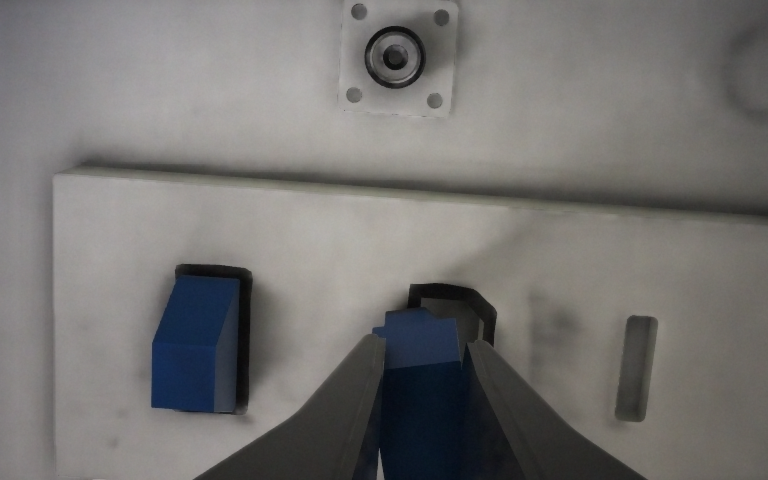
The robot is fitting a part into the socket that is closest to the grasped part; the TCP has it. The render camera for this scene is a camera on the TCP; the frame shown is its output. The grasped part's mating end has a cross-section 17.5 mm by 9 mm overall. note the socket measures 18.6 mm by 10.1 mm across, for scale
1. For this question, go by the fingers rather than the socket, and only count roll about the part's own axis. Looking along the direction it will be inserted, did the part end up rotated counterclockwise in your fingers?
Yes
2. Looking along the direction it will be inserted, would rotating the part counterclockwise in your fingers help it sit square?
No
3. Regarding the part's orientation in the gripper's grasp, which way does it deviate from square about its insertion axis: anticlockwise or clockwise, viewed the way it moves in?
Anticlockwise
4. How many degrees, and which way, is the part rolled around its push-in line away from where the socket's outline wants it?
12.0° counterclockwise.
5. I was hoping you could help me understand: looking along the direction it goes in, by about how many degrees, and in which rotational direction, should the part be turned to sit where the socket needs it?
12.0° clockwise
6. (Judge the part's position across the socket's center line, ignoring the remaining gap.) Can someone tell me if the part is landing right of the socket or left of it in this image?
It's landing left of it.
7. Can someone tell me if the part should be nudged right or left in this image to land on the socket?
It should be nudged right.
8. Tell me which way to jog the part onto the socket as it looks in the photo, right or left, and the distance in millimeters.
Right, 4 millimeters
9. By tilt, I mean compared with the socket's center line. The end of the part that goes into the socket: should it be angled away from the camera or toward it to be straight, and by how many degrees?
Away from the camera, 4.0°
